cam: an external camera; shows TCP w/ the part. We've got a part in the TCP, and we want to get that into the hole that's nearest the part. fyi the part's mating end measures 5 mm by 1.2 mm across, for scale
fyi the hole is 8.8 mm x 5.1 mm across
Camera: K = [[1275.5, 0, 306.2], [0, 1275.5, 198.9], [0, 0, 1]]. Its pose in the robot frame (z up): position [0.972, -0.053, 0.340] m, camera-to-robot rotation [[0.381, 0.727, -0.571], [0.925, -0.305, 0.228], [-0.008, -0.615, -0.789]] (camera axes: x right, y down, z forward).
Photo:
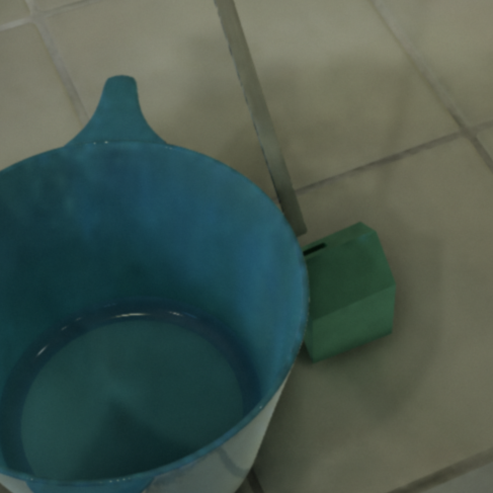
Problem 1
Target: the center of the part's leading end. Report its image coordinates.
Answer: (299, 235)
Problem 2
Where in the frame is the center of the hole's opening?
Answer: (311, 250)
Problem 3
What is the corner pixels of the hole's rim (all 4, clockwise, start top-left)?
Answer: (295, 254), (323, 242), (328, 245), (299, 258)
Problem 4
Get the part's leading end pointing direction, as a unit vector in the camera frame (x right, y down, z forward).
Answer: [0.28, 0.90, 0.34]
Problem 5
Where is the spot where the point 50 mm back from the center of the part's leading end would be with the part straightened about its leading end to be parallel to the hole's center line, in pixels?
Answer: (232, 64)
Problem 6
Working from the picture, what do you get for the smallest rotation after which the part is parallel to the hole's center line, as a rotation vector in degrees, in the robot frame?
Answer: [2, -8, 1]
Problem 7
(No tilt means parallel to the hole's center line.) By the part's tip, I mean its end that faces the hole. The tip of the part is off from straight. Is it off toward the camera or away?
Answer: away
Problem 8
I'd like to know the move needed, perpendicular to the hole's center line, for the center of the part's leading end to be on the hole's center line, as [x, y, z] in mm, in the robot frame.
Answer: [-0.5, 1.7, -0.2]
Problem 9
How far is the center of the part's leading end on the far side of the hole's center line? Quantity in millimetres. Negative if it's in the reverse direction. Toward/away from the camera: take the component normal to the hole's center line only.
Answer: -0.8
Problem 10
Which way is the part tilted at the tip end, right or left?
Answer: Left
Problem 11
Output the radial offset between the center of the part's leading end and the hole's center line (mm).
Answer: 1.8 mm
